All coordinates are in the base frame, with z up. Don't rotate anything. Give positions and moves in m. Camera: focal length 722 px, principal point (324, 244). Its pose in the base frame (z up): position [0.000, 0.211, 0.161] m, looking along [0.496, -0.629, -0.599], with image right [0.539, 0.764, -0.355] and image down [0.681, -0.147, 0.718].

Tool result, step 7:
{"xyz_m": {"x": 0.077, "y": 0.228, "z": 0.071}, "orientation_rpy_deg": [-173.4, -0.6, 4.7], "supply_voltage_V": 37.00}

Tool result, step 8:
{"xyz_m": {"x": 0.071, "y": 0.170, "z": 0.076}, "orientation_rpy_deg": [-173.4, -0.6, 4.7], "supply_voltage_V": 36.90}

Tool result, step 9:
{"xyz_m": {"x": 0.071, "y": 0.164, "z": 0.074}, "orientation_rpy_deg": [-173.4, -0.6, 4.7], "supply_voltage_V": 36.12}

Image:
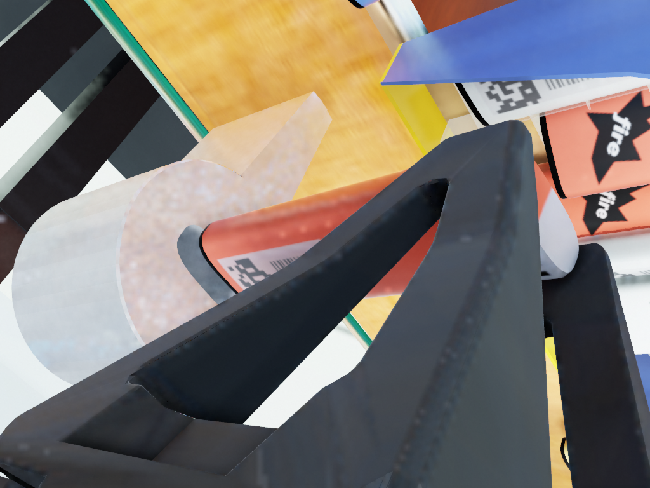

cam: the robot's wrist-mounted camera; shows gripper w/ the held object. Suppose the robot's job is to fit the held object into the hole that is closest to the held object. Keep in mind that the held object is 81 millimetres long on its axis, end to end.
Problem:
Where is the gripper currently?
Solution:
{"x": 0.071, "y": 0.164, "z": 0.074}

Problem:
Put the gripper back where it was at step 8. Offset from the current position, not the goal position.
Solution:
{"x": 0.000, "y": 0.006, "z": 0.002}

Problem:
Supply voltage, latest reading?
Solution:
36.12 V

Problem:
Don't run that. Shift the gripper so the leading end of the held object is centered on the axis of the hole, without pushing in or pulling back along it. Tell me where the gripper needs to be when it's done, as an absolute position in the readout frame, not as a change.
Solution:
{"x": 0.071, "y": 0.164, "z": 0.074}
